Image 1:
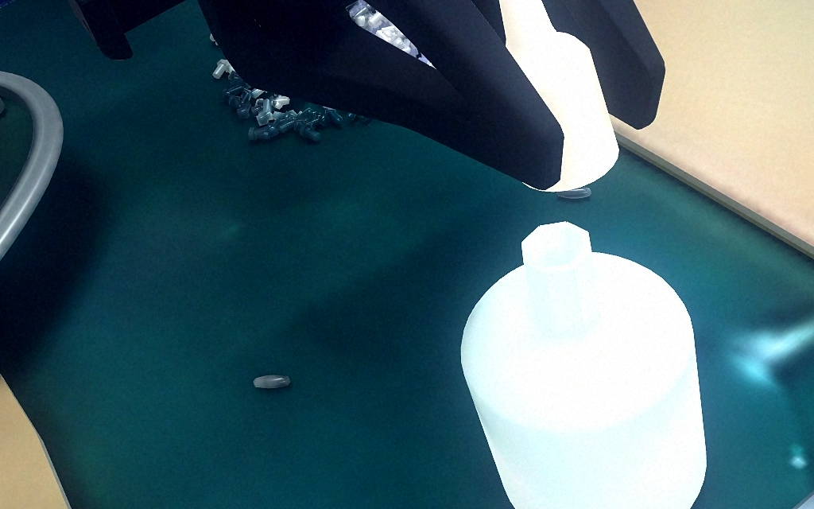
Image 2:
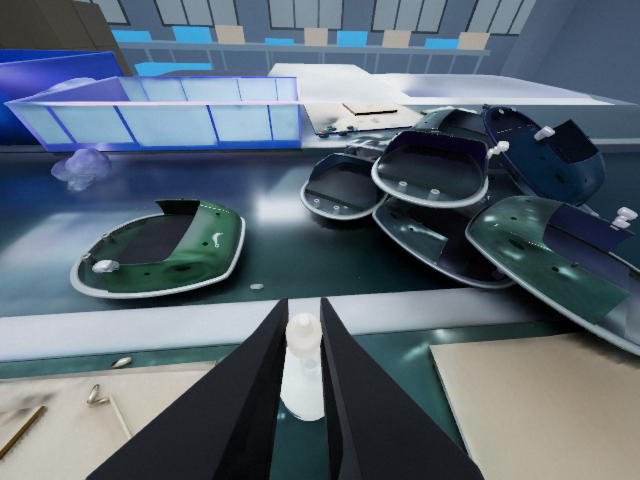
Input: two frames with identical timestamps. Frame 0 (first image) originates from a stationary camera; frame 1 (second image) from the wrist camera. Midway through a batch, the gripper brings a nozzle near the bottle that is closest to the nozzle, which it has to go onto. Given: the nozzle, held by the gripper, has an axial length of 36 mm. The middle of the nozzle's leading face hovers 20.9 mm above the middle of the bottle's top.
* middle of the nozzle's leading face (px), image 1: (567, 159)
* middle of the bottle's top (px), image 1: (556, 246)
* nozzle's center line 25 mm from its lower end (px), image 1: (532, 27)
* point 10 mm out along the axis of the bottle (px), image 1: (549, 206)
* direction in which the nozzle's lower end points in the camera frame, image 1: [0.30, 0.74, 0.60]
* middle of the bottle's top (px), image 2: (310, 359)
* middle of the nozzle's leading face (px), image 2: (304, 339)
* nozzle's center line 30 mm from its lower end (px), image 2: (302, 322)
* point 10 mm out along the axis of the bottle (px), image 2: (310, 353)
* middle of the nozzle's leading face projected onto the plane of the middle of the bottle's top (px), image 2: (305, 353)
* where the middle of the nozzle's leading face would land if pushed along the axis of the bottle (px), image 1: (581, 247)
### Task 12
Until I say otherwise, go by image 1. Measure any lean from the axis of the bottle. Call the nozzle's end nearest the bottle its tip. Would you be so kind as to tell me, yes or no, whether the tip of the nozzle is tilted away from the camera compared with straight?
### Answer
No
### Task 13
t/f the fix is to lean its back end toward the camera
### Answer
true
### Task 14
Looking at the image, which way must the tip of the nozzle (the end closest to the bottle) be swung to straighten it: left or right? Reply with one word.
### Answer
left
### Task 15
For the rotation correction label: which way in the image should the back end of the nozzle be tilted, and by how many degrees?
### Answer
Right, 4°
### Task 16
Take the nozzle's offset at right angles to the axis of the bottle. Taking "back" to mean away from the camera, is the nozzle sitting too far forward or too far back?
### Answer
too far forward
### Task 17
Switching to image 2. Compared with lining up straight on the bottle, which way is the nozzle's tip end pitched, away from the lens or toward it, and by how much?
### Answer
Away from the lens, 7°
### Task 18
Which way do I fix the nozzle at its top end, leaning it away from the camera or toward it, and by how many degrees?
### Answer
Away from the camera, 7°
